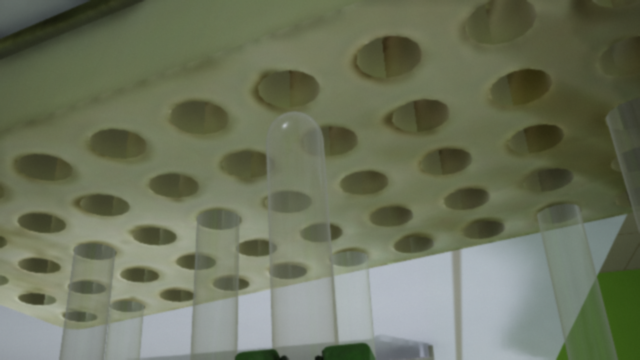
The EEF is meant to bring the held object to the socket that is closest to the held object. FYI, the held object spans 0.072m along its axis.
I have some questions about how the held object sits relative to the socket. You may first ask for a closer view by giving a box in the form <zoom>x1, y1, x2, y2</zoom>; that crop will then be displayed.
<zoom>180, 10, 470, 300</zoom>
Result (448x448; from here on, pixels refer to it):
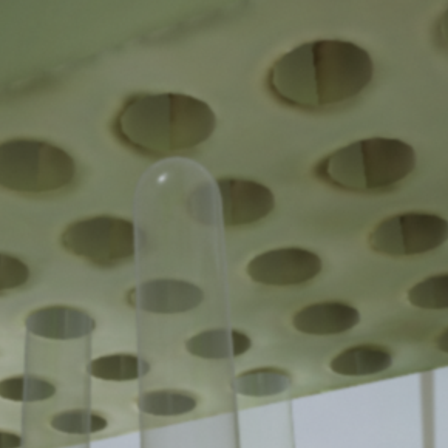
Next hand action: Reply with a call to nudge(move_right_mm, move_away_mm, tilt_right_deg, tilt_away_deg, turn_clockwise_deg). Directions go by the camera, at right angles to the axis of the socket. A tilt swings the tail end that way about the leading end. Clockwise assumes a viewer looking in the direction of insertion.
nudge(-0.7, -4.9, -1, -1, 0)
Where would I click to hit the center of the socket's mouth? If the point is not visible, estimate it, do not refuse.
x=168, y=123
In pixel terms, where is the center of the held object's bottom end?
x=175, y=163
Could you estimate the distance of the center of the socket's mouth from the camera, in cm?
13.9 cm
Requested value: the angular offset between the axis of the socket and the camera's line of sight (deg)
53
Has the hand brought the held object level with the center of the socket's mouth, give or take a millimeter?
no
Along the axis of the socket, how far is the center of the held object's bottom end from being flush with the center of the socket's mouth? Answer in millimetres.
3 mm
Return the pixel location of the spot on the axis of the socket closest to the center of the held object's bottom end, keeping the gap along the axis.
x=169, y=142
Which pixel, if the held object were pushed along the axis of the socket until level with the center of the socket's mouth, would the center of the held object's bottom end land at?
x=174, y=145
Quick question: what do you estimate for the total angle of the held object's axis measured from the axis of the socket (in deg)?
2
